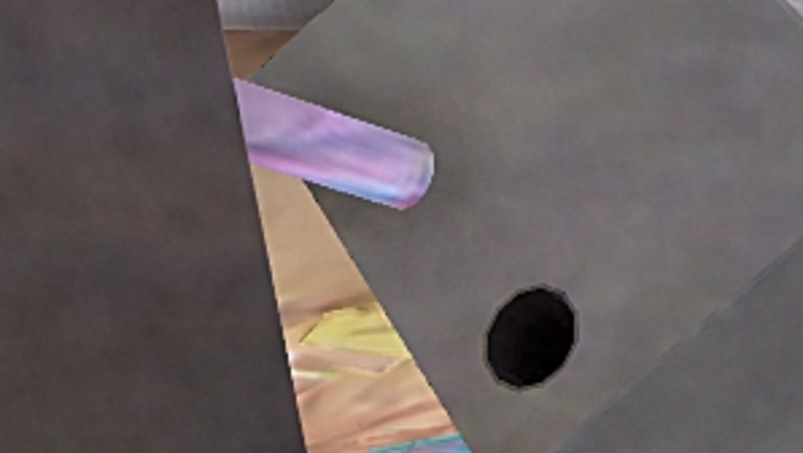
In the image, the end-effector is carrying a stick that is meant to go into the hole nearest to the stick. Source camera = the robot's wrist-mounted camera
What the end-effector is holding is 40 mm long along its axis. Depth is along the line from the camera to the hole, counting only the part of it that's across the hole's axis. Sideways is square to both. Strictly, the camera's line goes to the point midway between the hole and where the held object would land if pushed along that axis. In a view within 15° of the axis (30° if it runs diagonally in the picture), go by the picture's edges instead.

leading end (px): (409, 175)
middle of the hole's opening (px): (530, 337)
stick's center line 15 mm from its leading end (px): (279, 131)
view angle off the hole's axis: 34°
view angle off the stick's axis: 45°
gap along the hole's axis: 11.1 mm
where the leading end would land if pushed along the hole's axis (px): (475, 222)
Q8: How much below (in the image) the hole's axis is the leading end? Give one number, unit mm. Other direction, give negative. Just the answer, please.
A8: -5.3
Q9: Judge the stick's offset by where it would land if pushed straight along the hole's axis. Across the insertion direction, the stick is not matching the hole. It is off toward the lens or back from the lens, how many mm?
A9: Back from the lens, 11.1 mm.
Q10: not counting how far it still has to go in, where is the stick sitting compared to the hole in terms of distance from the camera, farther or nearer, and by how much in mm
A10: farther, 11.1 mm
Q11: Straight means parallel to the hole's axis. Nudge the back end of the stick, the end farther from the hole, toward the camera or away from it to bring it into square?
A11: Toward the camera
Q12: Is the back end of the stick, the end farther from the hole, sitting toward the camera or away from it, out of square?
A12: Away from it
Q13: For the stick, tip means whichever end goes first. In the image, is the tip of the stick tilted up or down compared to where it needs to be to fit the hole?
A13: up
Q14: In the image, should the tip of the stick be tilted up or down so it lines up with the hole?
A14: down
